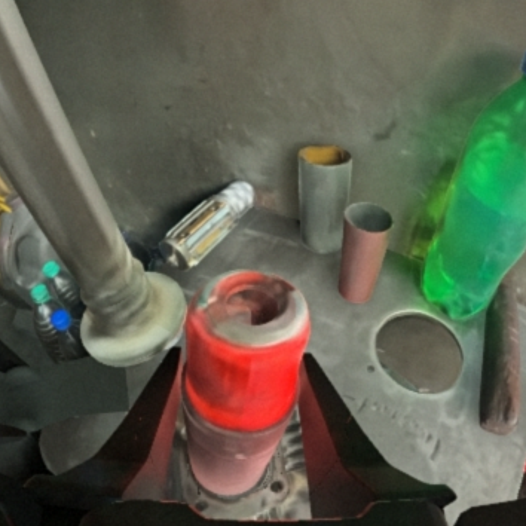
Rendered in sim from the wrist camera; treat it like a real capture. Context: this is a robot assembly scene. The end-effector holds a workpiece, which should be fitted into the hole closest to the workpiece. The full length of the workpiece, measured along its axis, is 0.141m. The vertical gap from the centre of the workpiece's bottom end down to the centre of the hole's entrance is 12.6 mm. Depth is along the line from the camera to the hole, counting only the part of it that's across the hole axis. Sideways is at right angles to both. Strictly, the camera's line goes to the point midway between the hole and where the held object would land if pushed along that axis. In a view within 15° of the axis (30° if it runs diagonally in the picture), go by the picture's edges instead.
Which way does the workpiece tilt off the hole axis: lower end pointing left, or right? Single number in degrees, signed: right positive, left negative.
-12
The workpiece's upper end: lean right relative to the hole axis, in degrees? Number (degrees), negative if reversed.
12
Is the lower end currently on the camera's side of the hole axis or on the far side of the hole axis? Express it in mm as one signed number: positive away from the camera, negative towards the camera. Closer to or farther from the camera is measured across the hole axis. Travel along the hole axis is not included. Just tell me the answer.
-0.3
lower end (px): (227, 459)
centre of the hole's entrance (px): (231, 463)
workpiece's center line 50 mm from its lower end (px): (233, 427)
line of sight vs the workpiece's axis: 19 deg
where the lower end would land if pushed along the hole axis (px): (230, 463)
